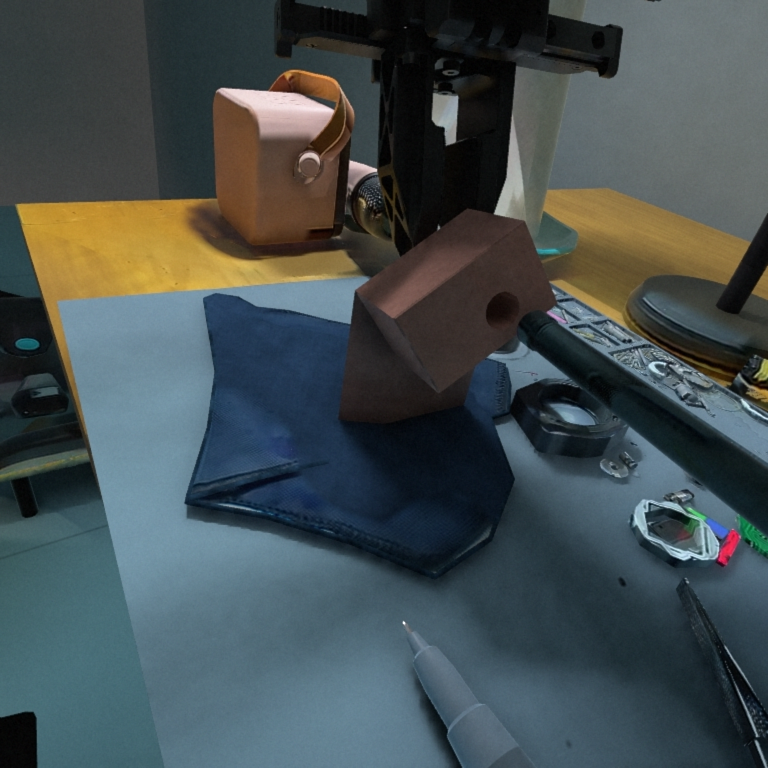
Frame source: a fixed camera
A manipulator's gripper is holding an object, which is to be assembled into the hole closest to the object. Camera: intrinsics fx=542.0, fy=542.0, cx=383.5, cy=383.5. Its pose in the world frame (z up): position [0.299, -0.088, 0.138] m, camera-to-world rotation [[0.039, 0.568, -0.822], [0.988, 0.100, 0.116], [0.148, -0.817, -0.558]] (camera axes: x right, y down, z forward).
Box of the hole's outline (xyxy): [485, 291, 519, 329]
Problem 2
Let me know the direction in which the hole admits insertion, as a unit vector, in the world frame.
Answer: [-0.93, -0.30, -0.22]
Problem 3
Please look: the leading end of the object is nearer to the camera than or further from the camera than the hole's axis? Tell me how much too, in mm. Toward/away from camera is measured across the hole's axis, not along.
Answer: Further, 6.0 mm
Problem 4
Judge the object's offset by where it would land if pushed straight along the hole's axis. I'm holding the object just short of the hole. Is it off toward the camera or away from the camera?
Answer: It's off away from the camera.
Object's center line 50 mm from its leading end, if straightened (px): (667, 392)
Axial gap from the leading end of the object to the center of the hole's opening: 7.7 mm
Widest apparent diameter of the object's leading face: 38 px
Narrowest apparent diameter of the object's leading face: 27 px
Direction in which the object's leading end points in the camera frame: [-0.35, -0.50, 0.79]
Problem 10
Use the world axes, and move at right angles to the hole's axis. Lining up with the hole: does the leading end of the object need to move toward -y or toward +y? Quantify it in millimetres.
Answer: -y, 5.3 mm
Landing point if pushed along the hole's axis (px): (516, 318)
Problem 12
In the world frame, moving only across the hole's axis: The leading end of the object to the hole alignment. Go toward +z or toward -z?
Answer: +z
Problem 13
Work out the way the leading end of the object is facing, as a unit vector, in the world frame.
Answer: [-0.95, -0.30, -0.08]
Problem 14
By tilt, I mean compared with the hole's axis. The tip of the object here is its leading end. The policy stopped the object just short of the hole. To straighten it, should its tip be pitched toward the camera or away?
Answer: Its tip should be pitched away from the camera.
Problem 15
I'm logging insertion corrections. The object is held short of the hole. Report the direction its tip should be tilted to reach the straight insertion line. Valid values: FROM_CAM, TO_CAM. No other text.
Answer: FROM_CAM
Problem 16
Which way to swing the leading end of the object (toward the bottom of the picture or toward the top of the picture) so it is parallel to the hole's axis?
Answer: Down
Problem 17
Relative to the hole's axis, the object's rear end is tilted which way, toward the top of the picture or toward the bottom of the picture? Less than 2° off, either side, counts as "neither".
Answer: Down
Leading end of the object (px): (531, 325)
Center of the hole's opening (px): (502, 310)
